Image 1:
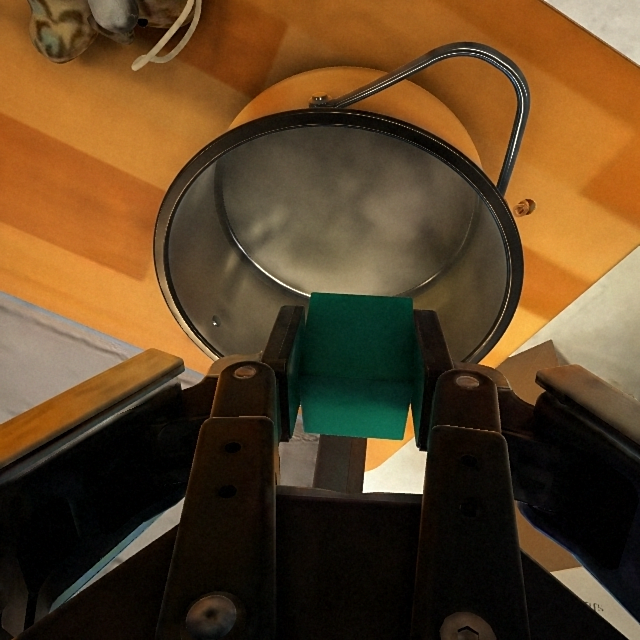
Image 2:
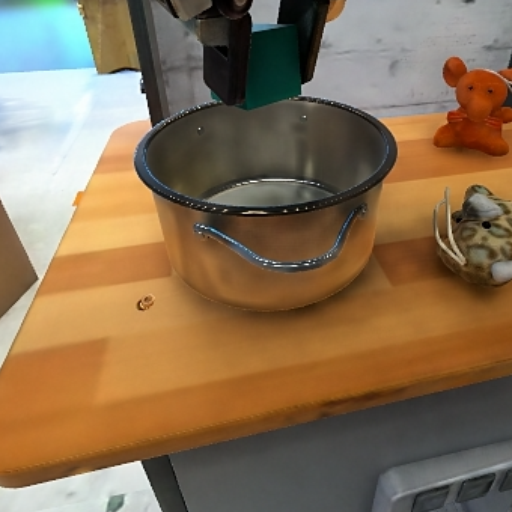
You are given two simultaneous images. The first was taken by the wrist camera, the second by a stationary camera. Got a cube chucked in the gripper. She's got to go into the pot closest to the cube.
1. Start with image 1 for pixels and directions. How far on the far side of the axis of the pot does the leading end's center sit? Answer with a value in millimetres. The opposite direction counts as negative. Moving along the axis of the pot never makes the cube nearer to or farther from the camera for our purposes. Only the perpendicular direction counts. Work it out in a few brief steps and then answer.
Image 1: leading end at [359, 328], pot at [331, 294]
Image 2: leading end at [255, 97], pot at [266, 136]
Let g be the gap along the axis, d the offset away from image 1's camera, and s the offset to the right in image 1
s ≈ 10.6 mm
In image 1 it looks 8.9 mm out along the axis: 0.64 g + 0.77 d - 0.04 s = 8.9
In image 2 it looks 17.7 mm out along the axis: 0.9 g + 0.37 d - 0.22 s = 17.7
Solving: g = 26.2 mm, d = -9.7 mm
Answer: -9.7
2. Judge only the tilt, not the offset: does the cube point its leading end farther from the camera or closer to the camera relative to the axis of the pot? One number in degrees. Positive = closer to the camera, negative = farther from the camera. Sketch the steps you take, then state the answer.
If it were straight, the cube would be seen about 43° from end-on
It's seen about 49° from end-on
Its tail end leans 49 - 43 = 6° farther from the camera, so its leading end points closer to the camera
Answer: 6
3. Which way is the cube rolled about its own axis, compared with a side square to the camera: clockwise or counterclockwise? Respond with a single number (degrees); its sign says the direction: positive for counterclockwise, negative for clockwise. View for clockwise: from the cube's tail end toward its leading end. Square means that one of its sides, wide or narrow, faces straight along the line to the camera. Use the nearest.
1
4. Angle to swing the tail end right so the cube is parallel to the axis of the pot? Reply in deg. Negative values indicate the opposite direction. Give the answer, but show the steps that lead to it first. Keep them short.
Leading end at [359, 328]
20 mm back along its center line: [356, 382]
If it were straight, that would be at [355, 377]
The difference has a component of 1.1 px right
At about 3.62 px/mm, that's 1.1 / 3.62 = 0.3 mm
Its tail end leans asin(0.3 / 20) = 1° that way, so its leading end points left
Answer: -1
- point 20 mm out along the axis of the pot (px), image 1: [325, 332]
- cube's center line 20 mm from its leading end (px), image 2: [250, 50]
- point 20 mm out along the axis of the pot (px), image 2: [265, 99]
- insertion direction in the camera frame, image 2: [0.02, 0.87, 0.50]
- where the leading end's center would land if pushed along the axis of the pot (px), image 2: [259, 149]
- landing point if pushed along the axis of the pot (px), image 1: [364, 276]
